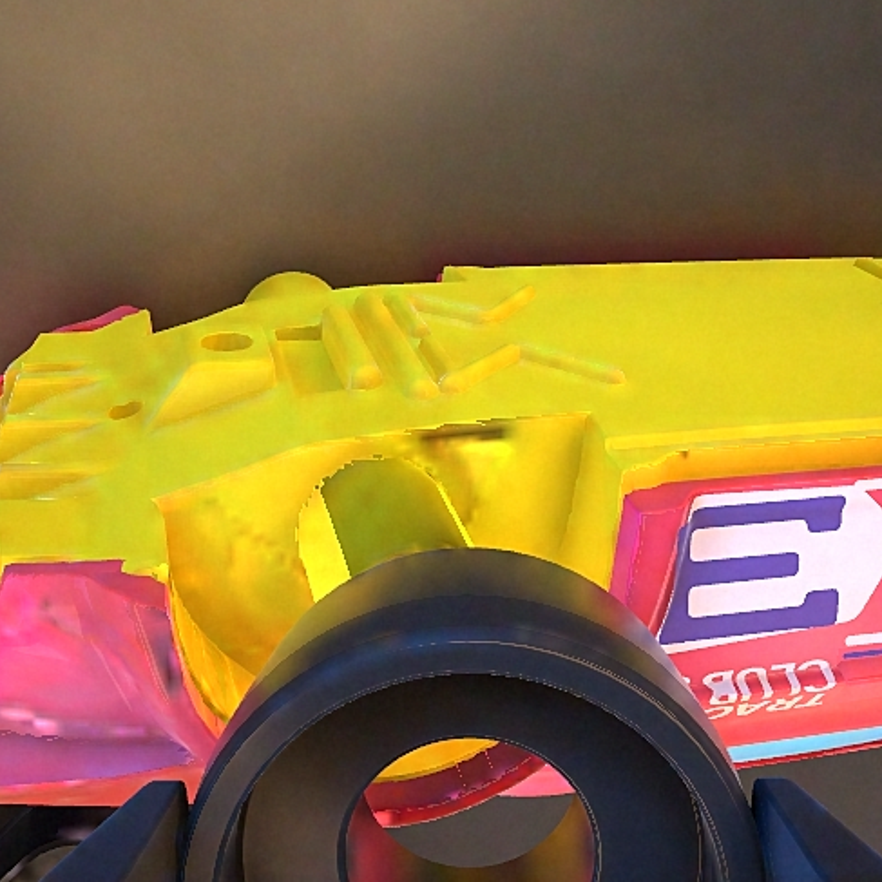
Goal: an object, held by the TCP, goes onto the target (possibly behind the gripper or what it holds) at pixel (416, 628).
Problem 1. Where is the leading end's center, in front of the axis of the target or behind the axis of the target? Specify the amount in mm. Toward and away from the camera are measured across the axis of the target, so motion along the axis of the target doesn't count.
2.2 mm behind

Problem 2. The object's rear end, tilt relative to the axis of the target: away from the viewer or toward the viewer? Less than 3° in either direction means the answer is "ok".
Toward

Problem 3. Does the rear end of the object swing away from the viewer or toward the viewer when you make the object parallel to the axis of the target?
Away

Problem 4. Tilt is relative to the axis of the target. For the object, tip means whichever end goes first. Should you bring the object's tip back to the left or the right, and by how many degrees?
The left, 11°

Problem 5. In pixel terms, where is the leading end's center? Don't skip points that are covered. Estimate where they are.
[469, 763]

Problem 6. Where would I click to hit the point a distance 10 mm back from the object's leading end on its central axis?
[469, 822]

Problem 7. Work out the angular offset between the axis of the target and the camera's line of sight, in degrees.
36

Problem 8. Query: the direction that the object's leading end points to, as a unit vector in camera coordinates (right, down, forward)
[0.01, -0.14, 0.99]

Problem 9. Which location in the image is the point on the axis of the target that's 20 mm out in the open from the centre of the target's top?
[463, 743]

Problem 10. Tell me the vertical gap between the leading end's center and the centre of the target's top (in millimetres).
20.4

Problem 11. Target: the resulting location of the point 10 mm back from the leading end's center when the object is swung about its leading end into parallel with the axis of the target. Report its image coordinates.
[499, 837]

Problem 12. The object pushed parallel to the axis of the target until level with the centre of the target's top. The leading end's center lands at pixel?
[420, 643]
